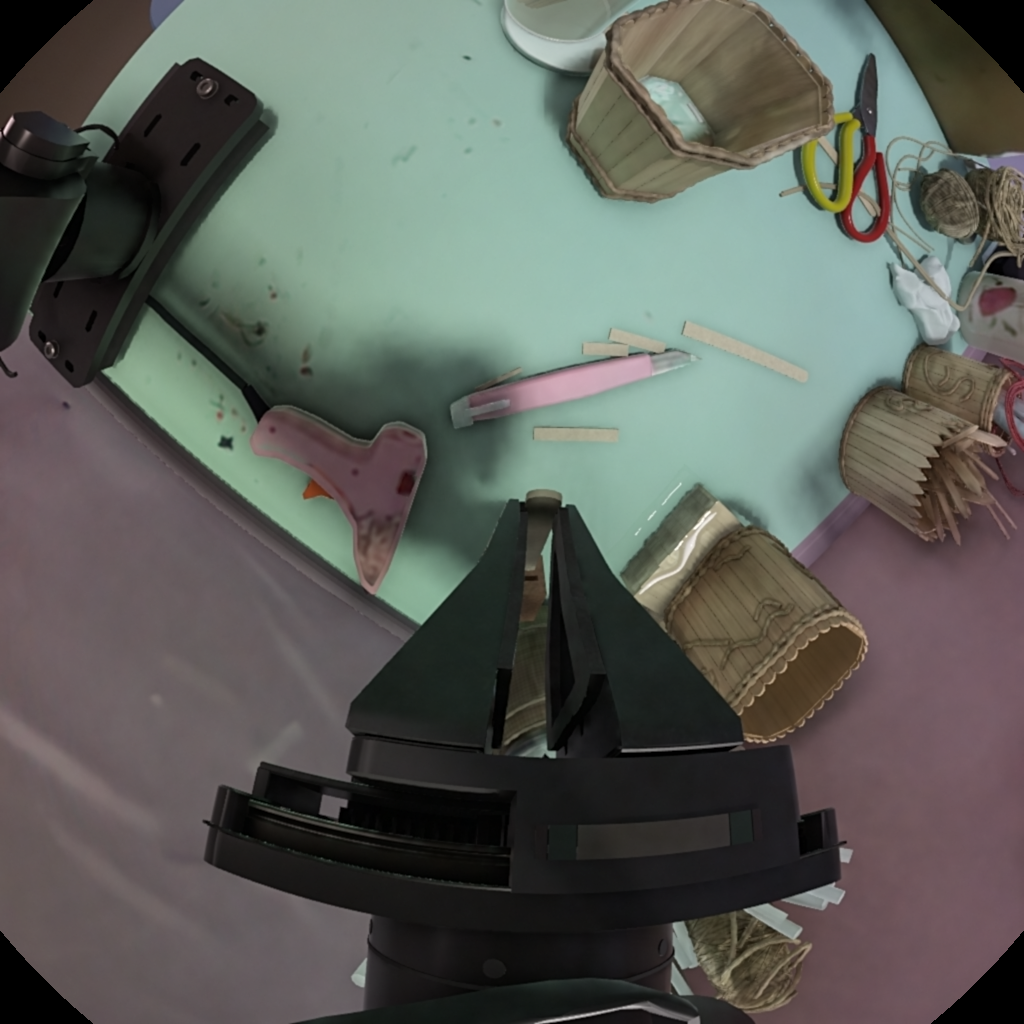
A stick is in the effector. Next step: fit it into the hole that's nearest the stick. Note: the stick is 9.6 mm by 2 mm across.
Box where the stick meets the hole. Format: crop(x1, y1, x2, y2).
crop(460, 490, 580, 610)
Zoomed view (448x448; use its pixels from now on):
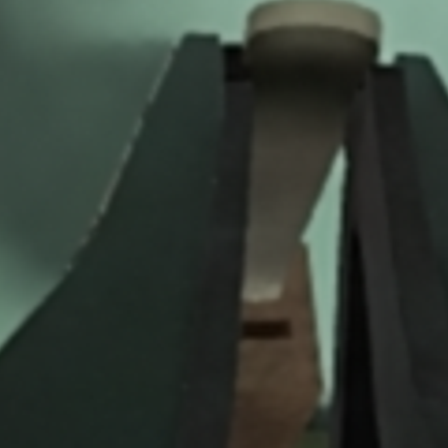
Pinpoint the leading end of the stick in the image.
(240, 292)
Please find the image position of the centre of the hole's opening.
(255, 329)
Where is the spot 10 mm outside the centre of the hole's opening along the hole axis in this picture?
(266, 301)
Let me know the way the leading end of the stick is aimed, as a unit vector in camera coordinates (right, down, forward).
[-0.02, 0.29, 0.96]
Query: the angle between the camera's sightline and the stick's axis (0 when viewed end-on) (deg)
10 degrees
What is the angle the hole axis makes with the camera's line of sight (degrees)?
25 degrees
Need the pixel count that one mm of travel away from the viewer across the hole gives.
6.3
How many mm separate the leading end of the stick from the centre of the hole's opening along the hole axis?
22.1 mm
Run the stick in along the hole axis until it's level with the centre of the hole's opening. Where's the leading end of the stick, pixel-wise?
(218, 355)
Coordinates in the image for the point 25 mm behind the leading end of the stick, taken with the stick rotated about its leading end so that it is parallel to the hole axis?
(269, 206)
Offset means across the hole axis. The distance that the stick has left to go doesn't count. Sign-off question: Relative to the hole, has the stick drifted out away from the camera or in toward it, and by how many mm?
In toward the camera, 5.8 mm
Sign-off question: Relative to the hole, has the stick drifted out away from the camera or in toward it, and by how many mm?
In toward the camera, 5.8 mm
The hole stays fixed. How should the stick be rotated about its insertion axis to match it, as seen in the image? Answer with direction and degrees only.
counterclockwise 7 degrees
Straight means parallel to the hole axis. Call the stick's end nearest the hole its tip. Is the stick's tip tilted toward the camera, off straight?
No.
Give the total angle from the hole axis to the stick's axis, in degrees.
15 degrees
